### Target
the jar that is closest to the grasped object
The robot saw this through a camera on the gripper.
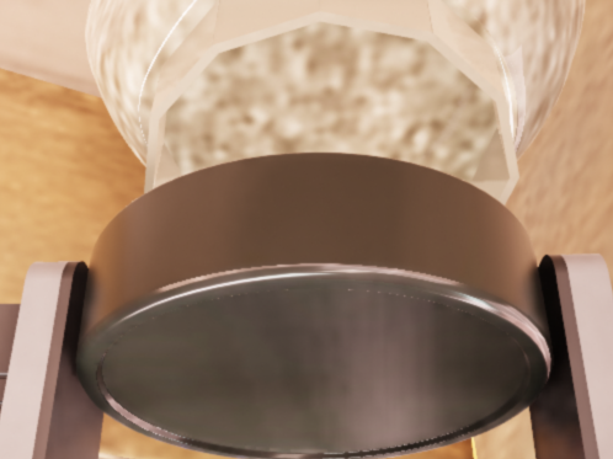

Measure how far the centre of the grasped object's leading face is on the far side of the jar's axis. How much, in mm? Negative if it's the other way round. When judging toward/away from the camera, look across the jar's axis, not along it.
7.0
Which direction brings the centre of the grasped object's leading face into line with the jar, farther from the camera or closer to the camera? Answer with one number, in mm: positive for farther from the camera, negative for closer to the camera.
-7.0
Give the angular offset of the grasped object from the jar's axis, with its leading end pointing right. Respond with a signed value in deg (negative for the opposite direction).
-1
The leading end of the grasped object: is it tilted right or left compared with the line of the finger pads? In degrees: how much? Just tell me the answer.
left, 1°
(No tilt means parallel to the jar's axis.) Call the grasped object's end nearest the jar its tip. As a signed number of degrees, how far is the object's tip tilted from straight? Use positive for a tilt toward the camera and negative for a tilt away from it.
+13°
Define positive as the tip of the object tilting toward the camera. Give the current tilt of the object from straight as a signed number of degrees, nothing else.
13
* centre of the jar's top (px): (326, 186)
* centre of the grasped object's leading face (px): (309, 290)
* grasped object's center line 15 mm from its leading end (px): (310, 382)
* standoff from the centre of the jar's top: 16.0 mm
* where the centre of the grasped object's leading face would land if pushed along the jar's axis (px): (310, 219)
